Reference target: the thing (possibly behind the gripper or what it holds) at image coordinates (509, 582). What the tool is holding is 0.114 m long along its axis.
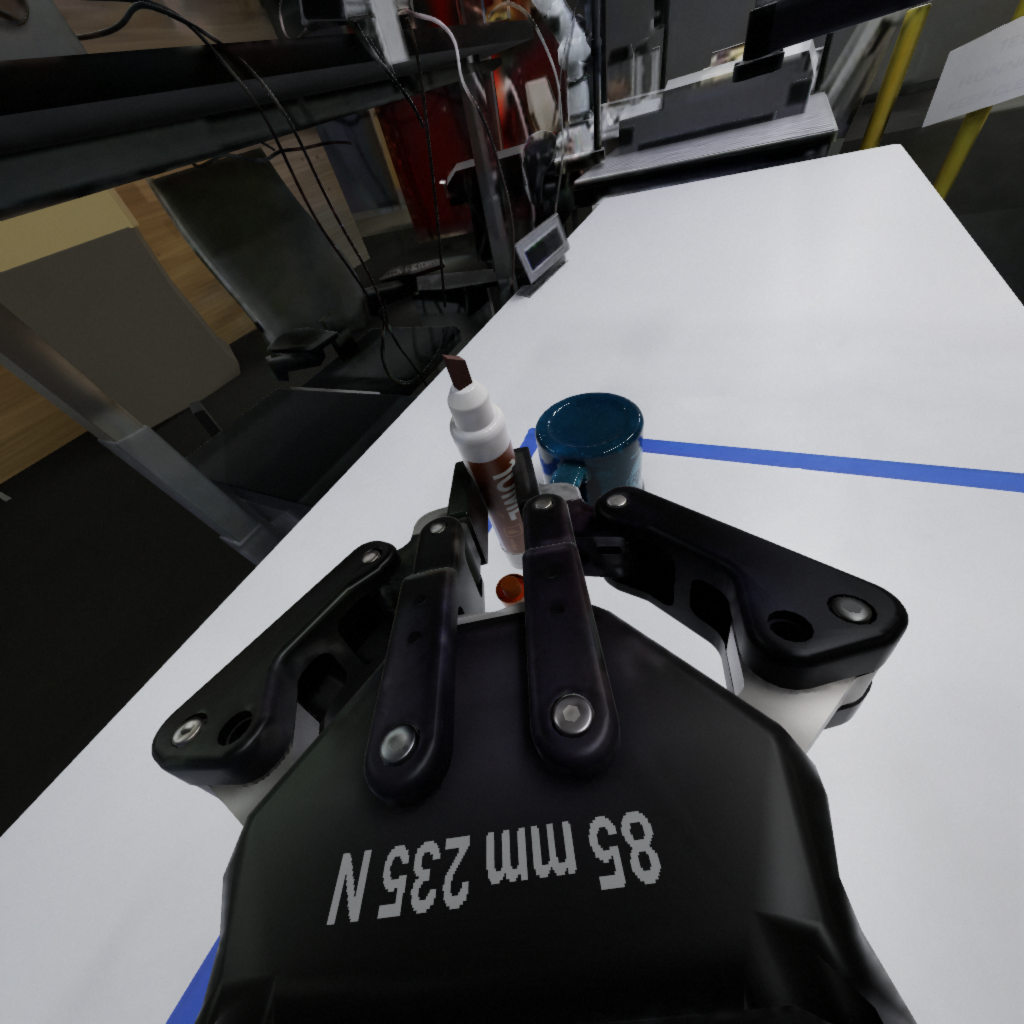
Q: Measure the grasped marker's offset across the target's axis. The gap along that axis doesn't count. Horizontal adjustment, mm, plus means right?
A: -13 mm
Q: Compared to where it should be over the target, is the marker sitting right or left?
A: right
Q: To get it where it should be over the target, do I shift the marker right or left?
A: left
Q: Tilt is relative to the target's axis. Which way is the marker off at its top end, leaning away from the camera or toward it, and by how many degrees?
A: Toward the camera, 8.6°
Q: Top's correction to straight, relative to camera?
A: 8.6° away from the camera.
